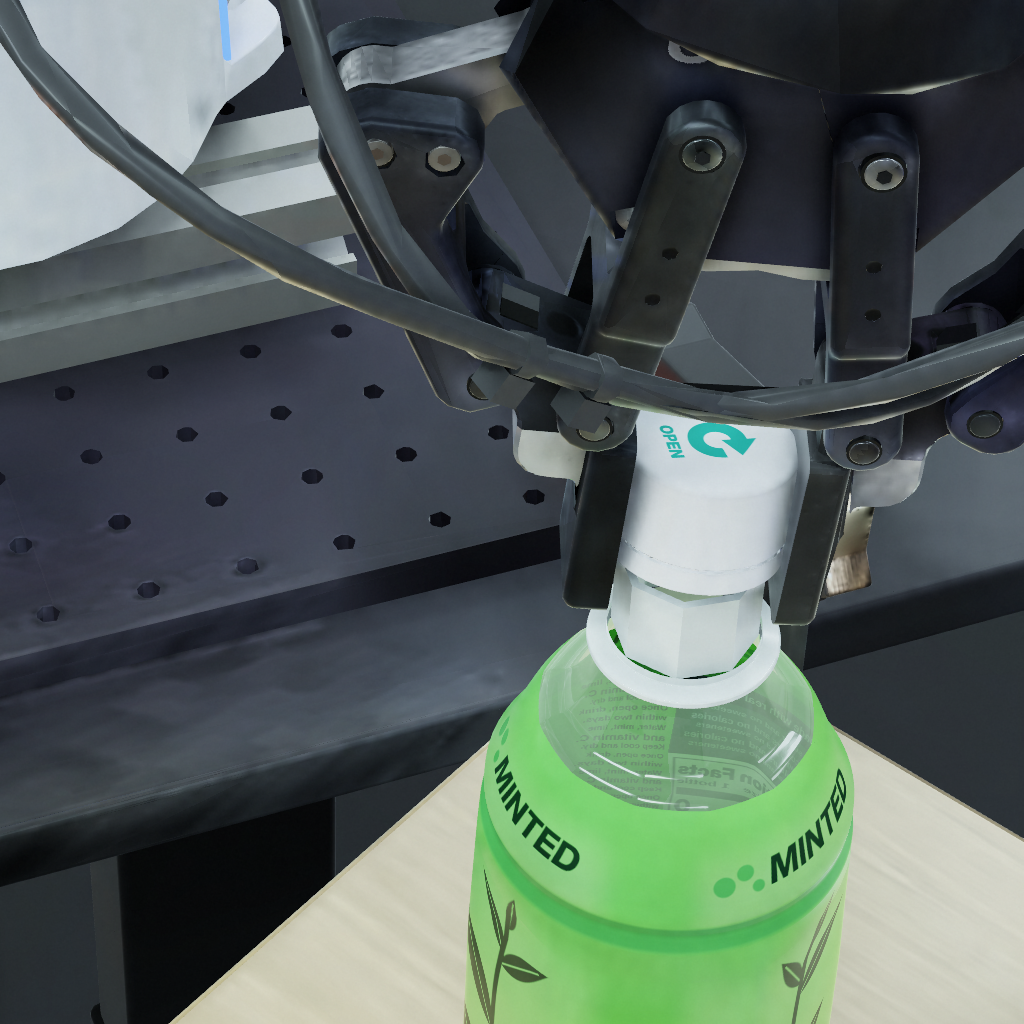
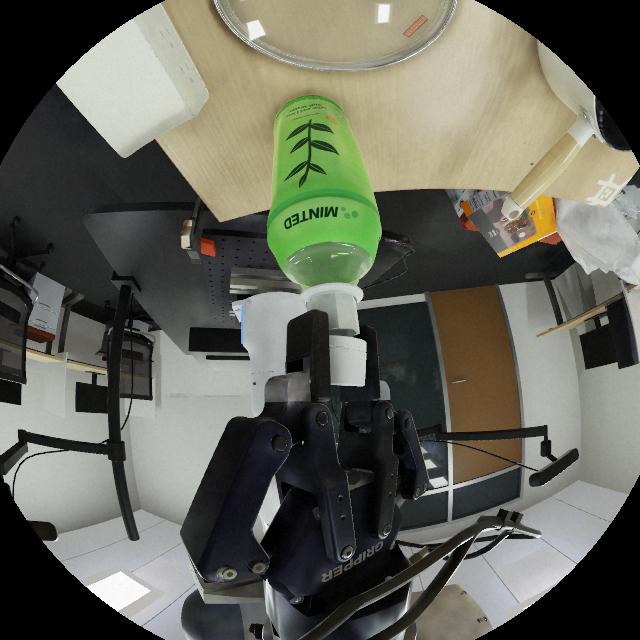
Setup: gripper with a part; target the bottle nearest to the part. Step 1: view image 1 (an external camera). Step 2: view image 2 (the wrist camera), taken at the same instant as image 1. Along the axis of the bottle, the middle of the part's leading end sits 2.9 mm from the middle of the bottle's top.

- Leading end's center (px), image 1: [693, 541]
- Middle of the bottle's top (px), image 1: [692, 555]
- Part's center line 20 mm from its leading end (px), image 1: [710, 442]
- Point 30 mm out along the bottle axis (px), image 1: [705, 420]
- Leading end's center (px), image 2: [334, 340]
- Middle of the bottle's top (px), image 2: [334, 334]
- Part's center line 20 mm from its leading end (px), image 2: [332, 383]
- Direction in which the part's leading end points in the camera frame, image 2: [0.06, -0.97, 0.25]
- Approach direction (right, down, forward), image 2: [-0.08, -0.95, 0.30]
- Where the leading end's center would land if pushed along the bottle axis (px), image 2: [334, 335]
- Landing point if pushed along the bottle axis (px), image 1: [692, 554]

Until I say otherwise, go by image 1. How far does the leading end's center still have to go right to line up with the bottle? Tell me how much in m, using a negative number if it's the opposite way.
0.0000

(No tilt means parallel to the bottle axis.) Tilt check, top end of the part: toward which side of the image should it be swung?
Left

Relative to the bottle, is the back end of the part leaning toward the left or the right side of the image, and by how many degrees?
Toward the right side, 3 degrees

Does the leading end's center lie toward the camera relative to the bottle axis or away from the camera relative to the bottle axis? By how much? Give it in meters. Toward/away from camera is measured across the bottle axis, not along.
Away, 0.0002 m

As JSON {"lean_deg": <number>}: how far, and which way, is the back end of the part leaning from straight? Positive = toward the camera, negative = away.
{"lean_deg": -8}

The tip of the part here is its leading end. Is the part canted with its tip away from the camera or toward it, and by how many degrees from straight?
Tip toward the camera, 8°

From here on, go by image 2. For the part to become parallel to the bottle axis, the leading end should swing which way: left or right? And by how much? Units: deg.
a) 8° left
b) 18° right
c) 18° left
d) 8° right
a

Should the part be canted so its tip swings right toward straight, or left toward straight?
Left
